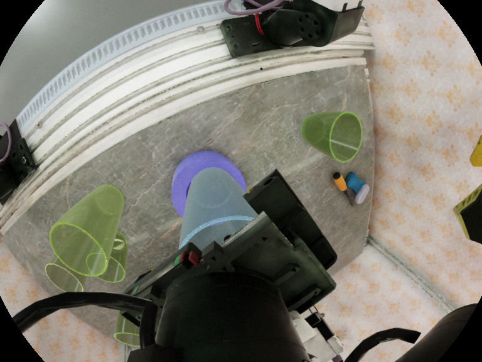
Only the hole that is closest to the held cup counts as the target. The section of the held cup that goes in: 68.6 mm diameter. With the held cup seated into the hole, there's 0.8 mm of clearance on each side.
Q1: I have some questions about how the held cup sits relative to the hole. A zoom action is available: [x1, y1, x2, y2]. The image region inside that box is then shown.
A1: [170, 120, 300, 250]
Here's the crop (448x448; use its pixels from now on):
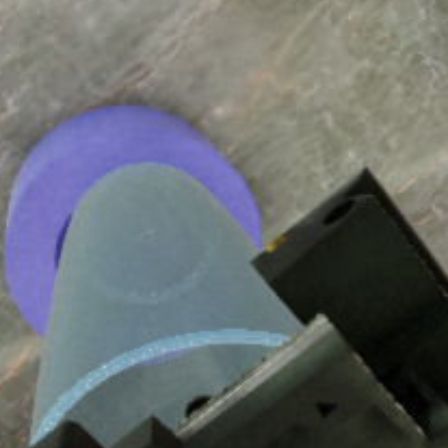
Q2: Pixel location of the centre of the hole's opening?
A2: (136, 258)
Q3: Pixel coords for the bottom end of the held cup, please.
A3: (145, 235)
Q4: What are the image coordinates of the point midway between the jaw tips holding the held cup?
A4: (173, 382)
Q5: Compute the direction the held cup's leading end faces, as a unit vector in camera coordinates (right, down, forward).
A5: [-0.24, -0.37, 0.90]
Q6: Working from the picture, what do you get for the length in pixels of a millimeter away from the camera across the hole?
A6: 2.1
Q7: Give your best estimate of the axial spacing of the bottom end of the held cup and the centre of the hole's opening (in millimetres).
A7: 4 mm
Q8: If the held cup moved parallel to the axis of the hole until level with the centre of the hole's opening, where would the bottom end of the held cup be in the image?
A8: (144, 231)
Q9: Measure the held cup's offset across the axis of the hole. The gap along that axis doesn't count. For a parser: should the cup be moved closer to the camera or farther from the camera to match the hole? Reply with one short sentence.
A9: It should be moved farther from the camera.
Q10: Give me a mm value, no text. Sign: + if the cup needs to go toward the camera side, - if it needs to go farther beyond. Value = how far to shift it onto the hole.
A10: -11
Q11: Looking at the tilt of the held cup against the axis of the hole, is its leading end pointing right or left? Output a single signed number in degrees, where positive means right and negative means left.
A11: 3
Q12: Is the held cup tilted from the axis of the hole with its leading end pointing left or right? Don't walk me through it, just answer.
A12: right
